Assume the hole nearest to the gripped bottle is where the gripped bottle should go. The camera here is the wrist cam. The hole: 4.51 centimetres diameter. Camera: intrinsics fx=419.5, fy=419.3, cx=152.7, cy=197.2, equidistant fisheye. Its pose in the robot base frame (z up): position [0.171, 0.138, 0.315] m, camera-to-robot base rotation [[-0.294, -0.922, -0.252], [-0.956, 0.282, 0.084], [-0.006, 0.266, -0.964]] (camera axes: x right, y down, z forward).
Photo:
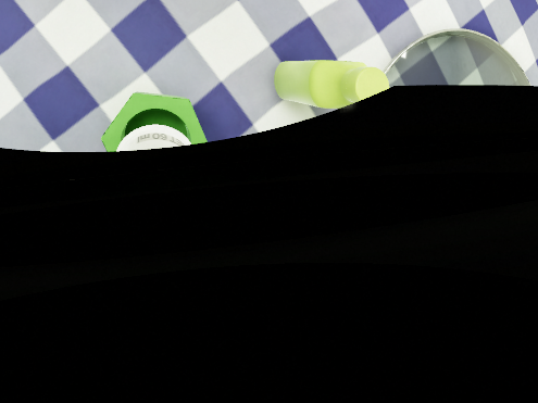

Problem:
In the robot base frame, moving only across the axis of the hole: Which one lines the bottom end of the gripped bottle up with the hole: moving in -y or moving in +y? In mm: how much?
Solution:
1.6 mm -y
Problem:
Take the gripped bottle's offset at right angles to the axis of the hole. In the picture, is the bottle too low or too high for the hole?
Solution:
It's too low in the picture.
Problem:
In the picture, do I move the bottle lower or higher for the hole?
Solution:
Move it higher in the picture.
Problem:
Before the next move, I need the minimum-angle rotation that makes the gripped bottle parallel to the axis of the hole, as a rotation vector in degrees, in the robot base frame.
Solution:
[3, 13, 0]
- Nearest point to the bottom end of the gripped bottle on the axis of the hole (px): (155, 154)
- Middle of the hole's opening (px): (155, 144)
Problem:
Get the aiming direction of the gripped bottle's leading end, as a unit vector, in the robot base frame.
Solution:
[0.23, -0.06, -0.97]
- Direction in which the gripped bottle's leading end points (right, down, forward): [-0.01, -0.49, 0.87]
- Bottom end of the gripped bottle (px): (155, 162)
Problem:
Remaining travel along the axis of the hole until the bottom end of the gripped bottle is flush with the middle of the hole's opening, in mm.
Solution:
Unclear from nearly end-on: probably 26 to 54 mm. A side view would settle it.
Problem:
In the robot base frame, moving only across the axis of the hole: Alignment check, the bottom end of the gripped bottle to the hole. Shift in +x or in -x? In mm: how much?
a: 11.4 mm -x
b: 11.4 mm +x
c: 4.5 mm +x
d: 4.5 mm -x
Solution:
c
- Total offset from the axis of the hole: 4.8 mm
